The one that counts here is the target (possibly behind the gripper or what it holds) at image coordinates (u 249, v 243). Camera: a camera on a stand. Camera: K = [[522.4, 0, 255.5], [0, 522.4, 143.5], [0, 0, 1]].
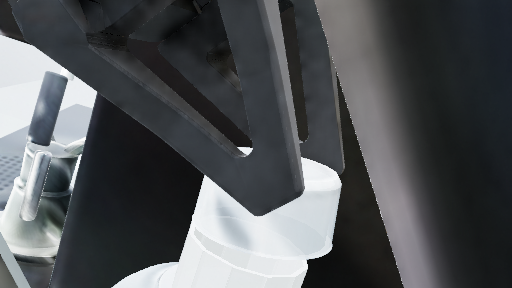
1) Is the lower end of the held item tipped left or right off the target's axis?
right

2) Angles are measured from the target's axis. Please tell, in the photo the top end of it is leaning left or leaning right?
left

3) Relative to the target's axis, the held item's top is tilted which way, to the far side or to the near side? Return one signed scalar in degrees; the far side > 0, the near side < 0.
2

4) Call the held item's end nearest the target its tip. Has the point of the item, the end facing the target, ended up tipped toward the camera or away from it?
Toward the camera

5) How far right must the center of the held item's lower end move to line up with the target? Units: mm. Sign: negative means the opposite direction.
-2.3

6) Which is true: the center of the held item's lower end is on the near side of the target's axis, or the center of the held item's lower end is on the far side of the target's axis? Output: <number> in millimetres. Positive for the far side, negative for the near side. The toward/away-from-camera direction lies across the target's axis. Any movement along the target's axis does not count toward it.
5.0
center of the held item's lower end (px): [262, 229]
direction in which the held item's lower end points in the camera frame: [-0.19, 0.97, 0.17]
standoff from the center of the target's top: 3.7 mm
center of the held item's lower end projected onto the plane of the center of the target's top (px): [258, 240]
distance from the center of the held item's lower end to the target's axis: 5.6 mm
